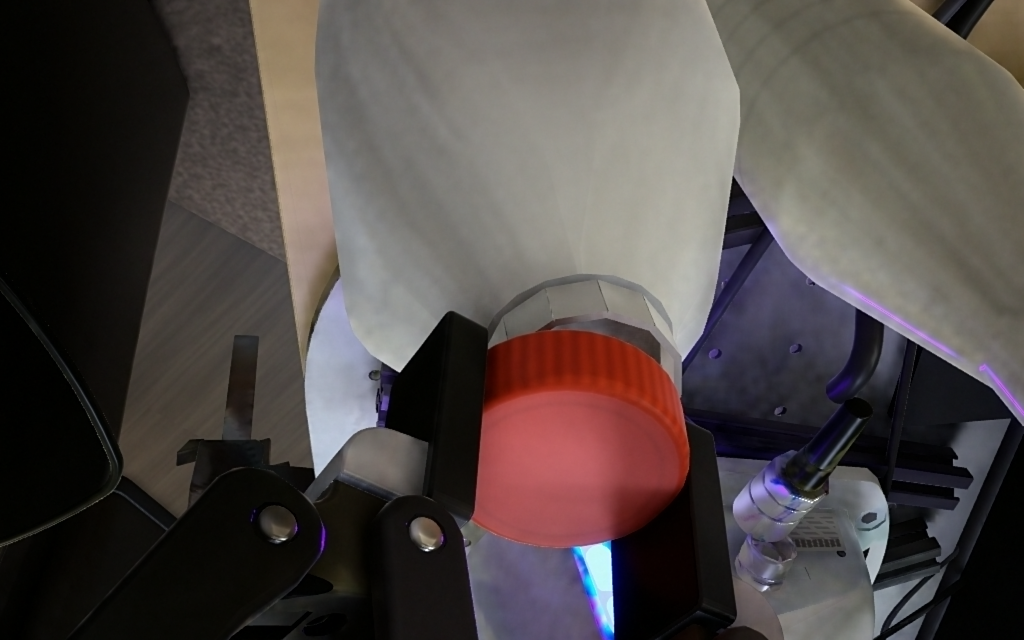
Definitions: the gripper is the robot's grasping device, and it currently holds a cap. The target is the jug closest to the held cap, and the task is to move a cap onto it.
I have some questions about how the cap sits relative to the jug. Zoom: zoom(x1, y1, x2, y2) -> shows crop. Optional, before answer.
zoom(260, 130, 750, 620)
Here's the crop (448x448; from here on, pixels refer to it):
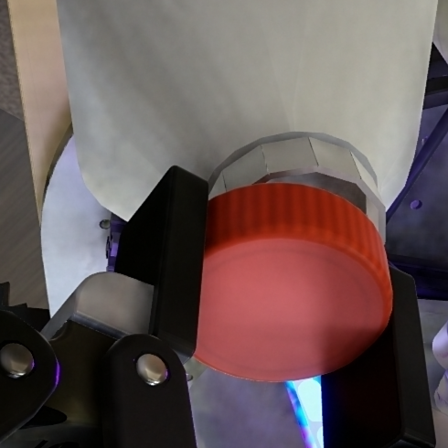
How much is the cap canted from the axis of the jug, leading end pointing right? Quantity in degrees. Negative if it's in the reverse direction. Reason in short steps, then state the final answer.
Leading end at x=275, y=260
10 mm back along its center line: x=277, y=301
If it were straight, that would be at x=285, y=298
The difference has a component of 8.6 px left
At about 5.72 px/mm, that's 8.6 / 5.72 = 1.5 mm
Its tail end leans asin(1.5 / 10) = 9° that way, so its leading end points right
So: 9
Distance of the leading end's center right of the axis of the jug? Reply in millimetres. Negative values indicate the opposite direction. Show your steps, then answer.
Leading end at x=275, y=260, jug at x=299, y=240
Gap along the axis ≈ 4.7 mm
Pushed straight on, it lands at x=271, y=244
Its miss has a component of 27.7 px left
Scale that way ≈ 5.32 px/mm
Offset = 27.7 / 5.32 = 5.2 mm
So: -5.2
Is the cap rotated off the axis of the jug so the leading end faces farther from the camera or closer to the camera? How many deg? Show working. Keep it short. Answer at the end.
Leading end at x=275, y=260
10 mm back along its center line: x=277, y=301
If it were straight, that would be at x=285, y=298
The difference has a component of 1.0 px farther from the camera
At about 4.07 px/mm, that's 1.0 / 4.07 = 0.2 mm
Its tail end leans asin(0.2 / 10) = 1° that way, so its leading end points closer to the camera
So: closer, 1°
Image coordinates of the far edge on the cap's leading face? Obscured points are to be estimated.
x=296, y=330
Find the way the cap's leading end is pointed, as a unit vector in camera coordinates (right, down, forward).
[0.01, -0.64, 0.77]
